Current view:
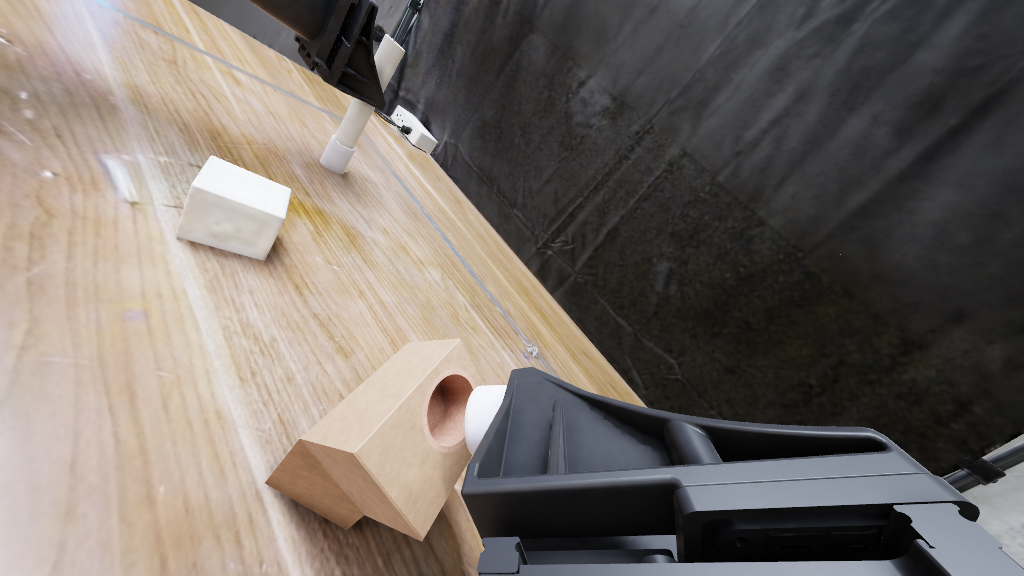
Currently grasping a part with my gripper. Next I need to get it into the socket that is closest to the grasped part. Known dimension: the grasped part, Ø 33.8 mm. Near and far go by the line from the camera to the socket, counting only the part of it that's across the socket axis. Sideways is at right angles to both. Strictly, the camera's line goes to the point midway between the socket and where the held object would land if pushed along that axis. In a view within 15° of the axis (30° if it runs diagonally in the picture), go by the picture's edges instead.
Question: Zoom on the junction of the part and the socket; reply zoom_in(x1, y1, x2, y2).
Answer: zoom_in(370, 340, 530, 500)
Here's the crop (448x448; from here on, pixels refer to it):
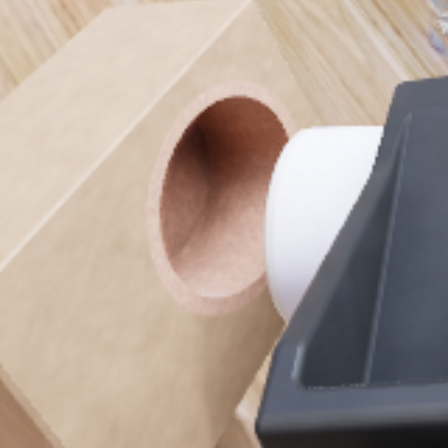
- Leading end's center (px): (304, 223)
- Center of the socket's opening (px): (233, 192)
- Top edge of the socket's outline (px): (249, 96)
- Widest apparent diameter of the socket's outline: 204 px
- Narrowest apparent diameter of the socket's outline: 132 px
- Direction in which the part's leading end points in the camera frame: [-0.94, 0.12, 0.31]
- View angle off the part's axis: 65 degrees
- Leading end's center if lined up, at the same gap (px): (306, 199)
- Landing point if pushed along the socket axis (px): (231, 215)

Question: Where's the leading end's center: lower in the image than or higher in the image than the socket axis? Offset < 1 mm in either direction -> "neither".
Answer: Lower

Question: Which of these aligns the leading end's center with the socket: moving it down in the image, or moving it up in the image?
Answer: Up

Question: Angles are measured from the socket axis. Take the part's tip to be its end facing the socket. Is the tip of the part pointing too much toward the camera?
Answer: Yes

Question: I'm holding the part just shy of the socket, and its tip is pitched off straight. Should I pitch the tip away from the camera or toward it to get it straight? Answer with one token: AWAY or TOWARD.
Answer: AWAY

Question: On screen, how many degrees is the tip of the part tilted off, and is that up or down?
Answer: 5°, down

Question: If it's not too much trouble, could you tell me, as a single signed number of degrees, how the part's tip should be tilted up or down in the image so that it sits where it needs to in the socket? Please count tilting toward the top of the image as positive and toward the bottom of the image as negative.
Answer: +5°
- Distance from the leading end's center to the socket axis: 4.2 mm
